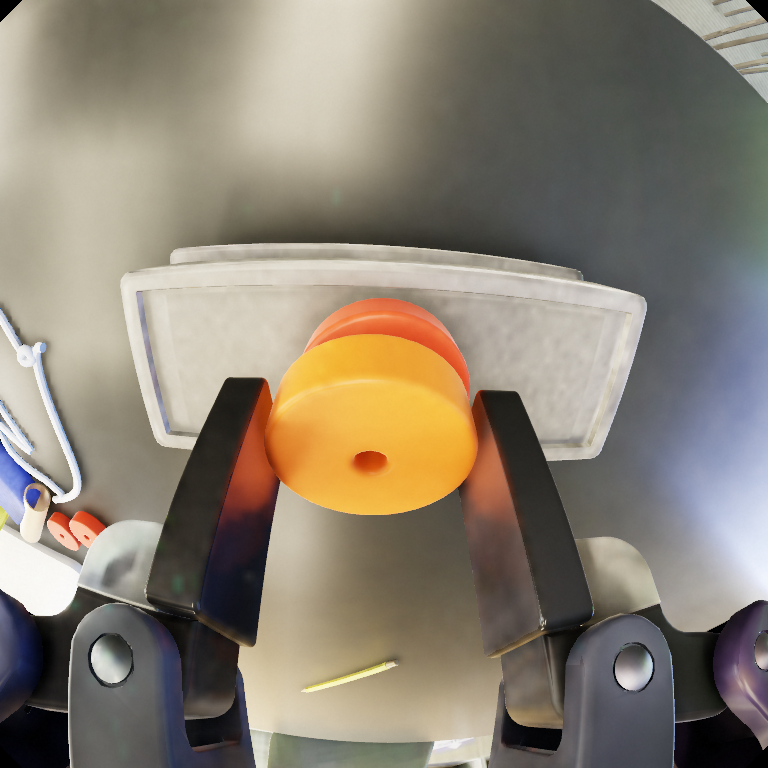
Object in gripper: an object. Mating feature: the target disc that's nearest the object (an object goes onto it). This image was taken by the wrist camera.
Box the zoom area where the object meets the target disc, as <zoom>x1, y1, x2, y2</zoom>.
<zoom>180, 150, 530, 500</zoom>
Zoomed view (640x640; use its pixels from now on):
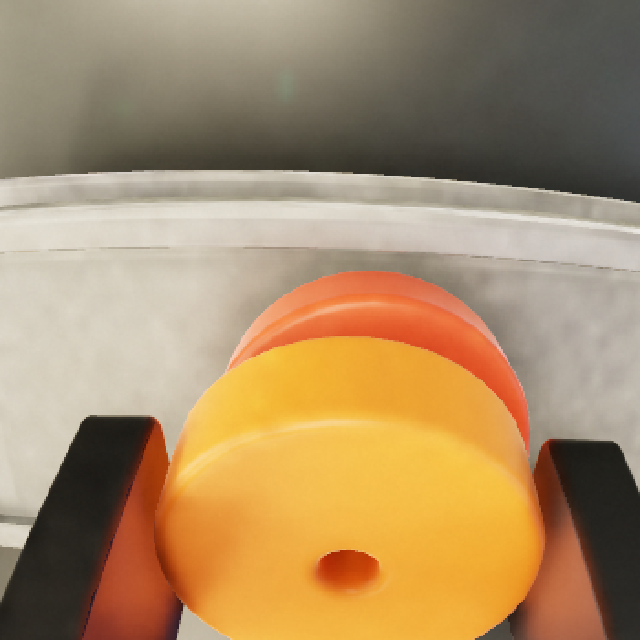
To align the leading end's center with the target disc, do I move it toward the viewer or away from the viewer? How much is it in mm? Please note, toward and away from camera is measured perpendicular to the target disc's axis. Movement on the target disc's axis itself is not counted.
0 mm
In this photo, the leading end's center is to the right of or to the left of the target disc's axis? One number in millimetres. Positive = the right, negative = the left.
-2
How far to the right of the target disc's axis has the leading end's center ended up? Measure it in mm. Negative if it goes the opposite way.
-2
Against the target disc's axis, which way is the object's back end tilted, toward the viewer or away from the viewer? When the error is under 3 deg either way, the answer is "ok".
away
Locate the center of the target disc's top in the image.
(370, 458)
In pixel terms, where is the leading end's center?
(350, 480)
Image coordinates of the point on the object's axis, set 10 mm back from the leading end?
(348, 561)
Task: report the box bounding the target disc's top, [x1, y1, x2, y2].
[206, 300, 533, 585]
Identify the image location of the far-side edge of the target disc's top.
(368, 586)
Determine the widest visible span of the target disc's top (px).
327
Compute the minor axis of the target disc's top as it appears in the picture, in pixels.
285
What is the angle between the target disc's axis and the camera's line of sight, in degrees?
30
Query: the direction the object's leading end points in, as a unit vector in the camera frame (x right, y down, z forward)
[-0.01, -0.64, 0.77]
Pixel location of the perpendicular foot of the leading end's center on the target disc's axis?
(370, 478)
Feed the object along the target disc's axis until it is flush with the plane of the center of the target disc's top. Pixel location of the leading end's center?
(351, 460)
